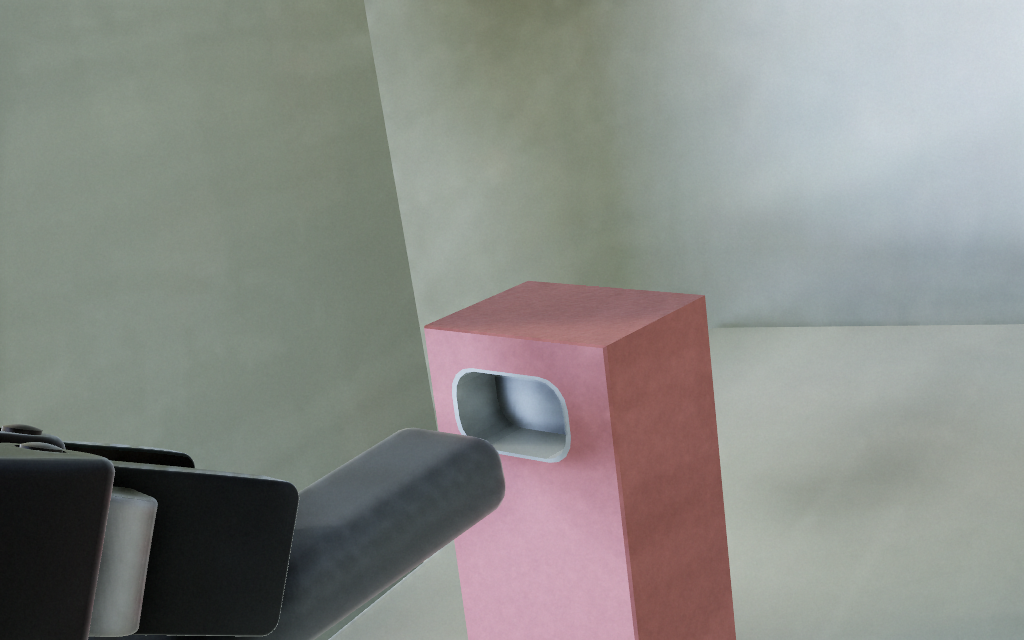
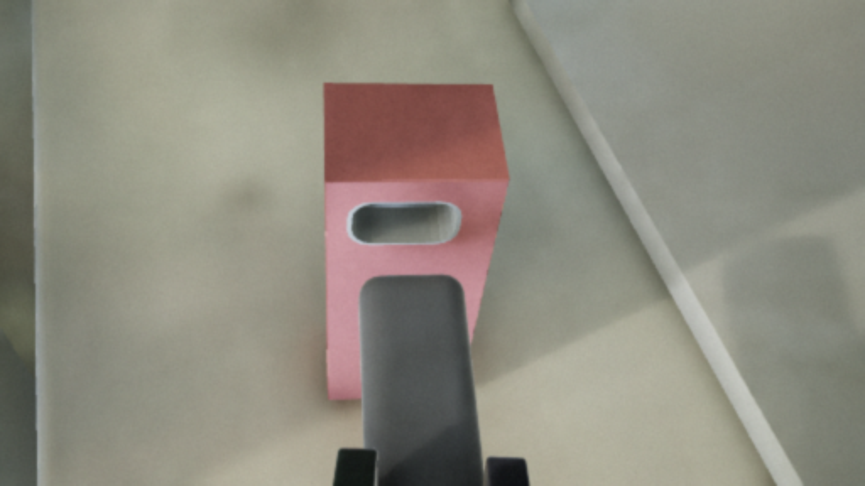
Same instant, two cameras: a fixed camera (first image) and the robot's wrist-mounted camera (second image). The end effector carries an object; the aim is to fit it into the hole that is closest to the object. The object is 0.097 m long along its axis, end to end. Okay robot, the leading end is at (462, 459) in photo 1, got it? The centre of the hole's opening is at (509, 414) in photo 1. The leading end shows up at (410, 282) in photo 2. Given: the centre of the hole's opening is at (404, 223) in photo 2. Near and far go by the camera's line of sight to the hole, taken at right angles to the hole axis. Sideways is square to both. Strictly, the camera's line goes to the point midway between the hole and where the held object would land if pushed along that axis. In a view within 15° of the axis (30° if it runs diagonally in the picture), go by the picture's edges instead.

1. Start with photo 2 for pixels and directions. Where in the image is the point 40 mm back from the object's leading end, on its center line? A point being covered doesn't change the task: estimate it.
(422, 449)
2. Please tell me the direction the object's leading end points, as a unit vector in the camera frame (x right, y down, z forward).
[-0.08, -0.84, 0.54]
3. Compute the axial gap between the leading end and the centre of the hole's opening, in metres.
0.015 m
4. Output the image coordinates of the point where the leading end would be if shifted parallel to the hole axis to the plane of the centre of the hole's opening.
(406, 231)
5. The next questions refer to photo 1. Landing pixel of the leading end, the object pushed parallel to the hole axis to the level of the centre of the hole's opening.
(514, 431)
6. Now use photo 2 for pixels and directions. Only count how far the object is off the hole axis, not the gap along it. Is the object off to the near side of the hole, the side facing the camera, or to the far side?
far
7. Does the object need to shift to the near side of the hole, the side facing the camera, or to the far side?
near
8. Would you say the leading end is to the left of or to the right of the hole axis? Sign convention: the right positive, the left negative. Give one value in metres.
0.000
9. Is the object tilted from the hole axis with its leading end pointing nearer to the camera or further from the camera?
Nearer
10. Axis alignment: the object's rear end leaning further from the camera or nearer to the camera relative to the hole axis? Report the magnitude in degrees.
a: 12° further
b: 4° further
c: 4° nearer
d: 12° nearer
b
